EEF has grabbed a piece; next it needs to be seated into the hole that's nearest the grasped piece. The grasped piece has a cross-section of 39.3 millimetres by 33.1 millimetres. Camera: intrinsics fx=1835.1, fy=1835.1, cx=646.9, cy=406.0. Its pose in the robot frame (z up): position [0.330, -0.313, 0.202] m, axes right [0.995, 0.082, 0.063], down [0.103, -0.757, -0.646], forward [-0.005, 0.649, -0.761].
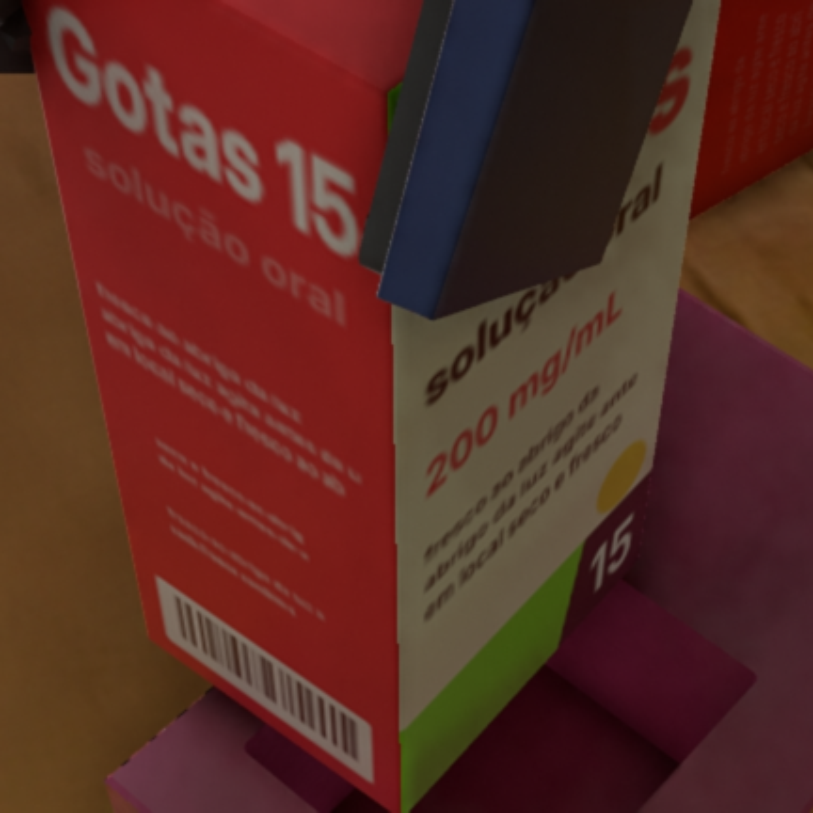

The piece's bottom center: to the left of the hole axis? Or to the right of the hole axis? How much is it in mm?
10 mm left
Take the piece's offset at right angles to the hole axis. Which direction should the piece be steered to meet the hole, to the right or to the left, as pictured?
It should be steered to the right.
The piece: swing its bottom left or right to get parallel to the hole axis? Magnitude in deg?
2° right
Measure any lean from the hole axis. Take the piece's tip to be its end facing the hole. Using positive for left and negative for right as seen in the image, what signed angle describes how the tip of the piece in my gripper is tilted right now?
2°
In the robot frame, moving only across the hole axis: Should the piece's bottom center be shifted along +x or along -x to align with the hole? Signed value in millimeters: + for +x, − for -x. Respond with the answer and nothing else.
12
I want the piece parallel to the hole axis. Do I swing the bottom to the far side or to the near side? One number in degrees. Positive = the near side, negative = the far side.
-1
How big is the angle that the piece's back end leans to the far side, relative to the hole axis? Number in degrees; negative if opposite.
1
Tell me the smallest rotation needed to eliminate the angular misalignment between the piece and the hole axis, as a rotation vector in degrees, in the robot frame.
[1, -2, 0]
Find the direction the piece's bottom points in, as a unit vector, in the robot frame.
[-0.03, -0.02, -1.00]
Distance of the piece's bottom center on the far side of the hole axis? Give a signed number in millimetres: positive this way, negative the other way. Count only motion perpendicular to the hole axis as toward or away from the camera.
13
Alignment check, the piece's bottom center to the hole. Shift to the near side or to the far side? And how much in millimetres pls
13 mm to the near side
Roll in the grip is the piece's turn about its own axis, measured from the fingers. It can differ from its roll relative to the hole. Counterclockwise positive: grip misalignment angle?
-8°
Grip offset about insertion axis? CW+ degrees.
+8°
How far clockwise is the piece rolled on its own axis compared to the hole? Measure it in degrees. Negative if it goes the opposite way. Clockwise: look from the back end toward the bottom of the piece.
-4
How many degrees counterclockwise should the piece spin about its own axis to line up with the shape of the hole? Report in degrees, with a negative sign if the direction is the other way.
-4
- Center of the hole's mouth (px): x=506, y=711
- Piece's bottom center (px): x=401, y=598
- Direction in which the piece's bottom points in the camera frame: [-0.09, 0.66, 0.75]
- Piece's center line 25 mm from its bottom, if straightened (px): x=390, y=446
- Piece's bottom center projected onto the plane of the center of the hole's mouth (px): x=401, y=606
